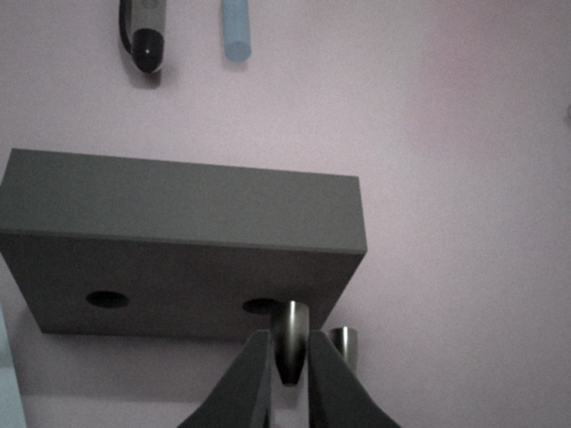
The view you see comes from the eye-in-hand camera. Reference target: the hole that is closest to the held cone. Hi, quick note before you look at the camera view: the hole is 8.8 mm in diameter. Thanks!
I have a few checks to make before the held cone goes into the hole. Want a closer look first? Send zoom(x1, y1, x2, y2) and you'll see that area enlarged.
zoom(240, 248, 420, 428)
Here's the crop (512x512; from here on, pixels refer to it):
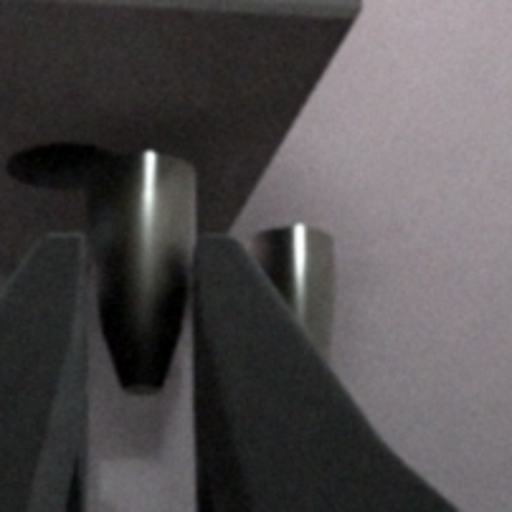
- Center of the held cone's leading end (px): [140, 169]
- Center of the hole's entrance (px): [63, 166]
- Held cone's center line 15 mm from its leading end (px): [142, 376]
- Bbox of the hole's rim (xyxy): [6, 142, 120, 189]
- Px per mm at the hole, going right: 13.2
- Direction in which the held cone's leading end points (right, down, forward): [-0.01, -0.86, 0.51]
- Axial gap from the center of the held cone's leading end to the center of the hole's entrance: 2.0 mm
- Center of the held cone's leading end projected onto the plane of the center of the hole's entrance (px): [139, 144]
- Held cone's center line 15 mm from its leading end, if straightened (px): [147, 373]
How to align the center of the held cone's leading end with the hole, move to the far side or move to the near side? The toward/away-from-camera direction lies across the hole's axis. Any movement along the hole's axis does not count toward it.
Far side
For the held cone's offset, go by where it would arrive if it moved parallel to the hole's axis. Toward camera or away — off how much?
3.8 mm toward the camera.
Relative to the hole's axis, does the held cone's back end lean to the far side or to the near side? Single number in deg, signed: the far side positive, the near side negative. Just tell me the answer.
+2
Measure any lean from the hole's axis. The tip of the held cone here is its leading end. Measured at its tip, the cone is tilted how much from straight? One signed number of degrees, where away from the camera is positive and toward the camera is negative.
-2°
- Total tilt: 3°
